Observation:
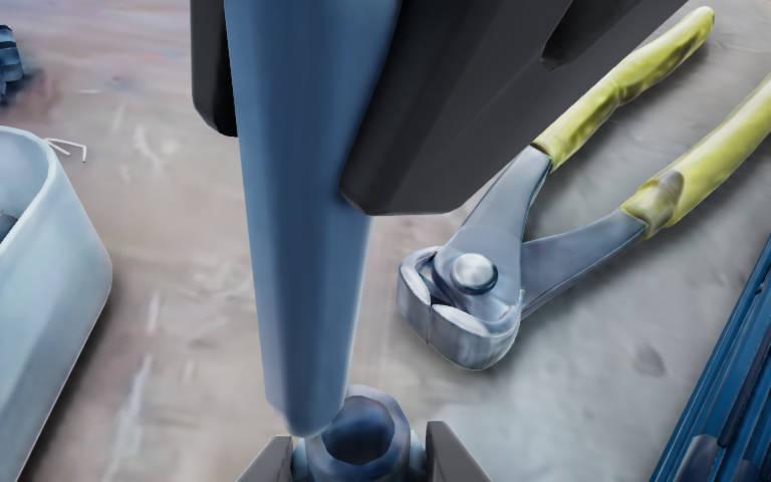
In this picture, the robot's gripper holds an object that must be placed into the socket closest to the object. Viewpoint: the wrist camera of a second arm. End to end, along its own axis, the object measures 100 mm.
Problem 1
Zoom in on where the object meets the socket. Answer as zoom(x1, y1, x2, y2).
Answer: zoom(170, 192, 460, 482)
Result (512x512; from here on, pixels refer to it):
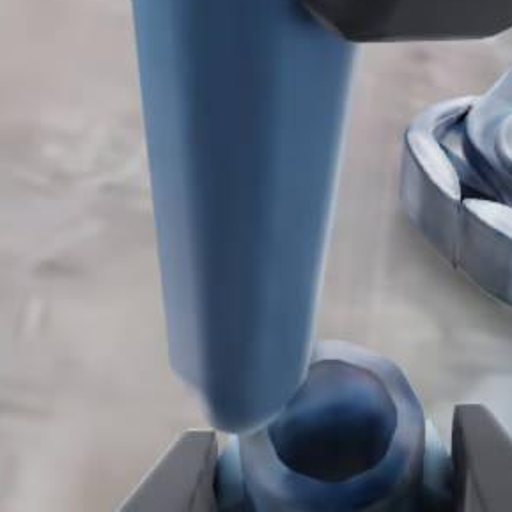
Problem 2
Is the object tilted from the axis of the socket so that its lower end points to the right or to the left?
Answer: left
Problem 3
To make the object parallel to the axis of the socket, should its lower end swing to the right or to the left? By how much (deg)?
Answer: right, 4 degrees
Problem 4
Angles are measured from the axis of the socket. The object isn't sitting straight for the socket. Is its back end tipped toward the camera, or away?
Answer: Toward
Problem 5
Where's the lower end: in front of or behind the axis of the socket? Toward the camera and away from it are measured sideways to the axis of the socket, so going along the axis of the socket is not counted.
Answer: behind
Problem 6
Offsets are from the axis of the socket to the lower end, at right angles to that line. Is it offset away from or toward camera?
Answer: Away
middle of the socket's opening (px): [331, 419]
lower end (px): [240, 393]
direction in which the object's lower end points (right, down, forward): [-0.10, 0.58, 0.81]
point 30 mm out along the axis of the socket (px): [328, 200]
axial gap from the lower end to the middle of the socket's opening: 3.6 mm
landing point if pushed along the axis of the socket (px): [243, 413]
